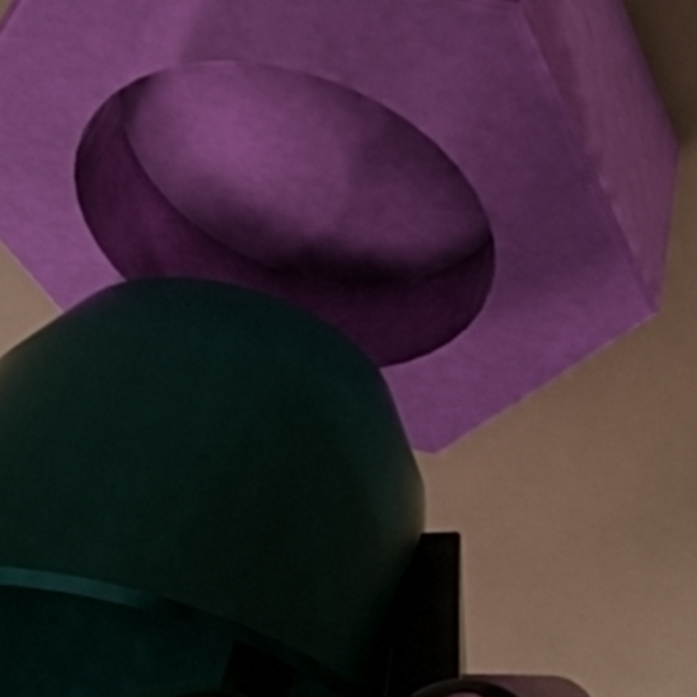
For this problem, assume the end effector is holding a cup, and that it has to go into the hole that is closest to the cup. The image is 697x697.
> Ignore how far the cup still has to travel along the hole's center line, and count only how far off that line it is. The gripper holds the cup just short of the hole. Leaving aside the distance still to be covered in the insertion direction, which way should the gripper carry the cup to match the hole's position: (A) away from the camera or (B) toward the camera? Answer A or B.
B
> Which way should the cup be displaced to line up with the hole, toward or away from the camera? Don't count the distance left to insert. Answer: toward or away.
toward
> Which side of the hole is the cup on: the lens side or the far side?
the far side
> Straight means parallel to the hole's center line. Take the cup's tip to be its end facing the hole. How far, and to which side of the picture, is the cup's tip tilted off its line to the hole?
2.4° to the left
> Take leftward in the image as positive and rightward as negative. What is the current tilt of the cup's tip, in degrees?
2.4°
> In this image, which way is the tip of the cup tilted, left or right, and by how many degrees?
Left, 2.4 degrees
